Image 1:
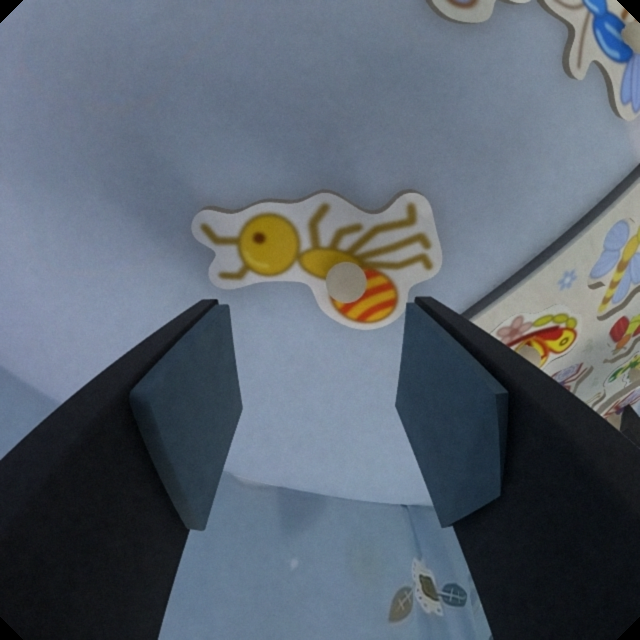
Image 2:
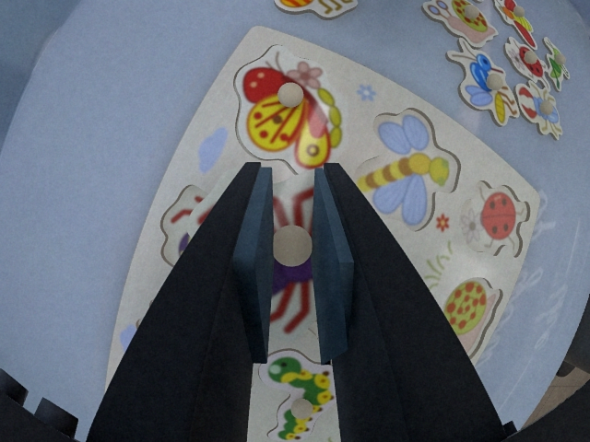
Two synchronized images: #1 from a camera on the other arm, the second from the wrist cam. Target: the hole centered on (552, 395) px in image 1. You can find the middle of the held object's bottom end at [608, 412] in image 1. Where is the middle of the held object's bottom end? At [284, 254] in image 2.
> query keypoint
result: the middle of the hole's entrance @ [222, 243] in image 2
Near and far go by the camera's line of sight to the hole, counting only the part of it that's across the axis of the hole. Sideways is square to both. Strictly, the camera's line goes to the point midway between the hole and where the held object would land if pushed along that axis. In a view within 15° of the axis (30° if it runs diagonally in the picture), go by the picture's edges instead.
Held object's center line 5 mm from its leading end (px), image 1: [611, 420]
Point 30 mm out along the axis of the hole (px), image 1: [569, 433]
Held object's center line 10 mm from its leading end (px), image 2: [284, 259]
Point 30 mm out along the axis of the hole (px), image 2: [202, 252]
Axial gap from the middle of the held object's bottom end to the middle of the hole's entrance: 35.3 mm
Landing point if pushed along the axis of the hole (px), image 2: [285, 243]
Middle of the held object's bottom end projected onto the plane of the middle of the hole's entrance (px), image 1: [582, 366]
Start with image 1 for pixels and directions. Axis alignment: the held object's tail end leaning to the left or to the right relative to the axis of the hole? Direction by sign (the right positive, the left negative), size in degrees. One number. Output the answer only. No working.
-1
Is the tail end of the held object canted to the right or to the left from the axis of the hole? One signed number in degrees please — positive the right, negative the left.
-1
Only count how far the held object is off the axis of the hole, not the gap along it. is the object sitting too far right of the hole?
yes
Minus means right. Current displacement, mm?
-27.7 mm
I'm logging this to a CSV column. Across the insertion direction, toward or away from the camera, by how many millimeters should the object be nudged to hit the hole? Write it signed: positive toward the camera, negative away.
-11.9
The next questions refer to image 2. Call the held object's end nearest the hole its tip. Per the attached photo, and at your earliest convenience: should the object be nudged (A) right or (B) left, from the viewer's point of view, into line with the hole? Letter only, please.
B
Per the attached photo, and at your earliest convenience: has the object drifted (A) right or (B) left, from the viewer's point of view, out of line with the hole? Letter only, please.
A
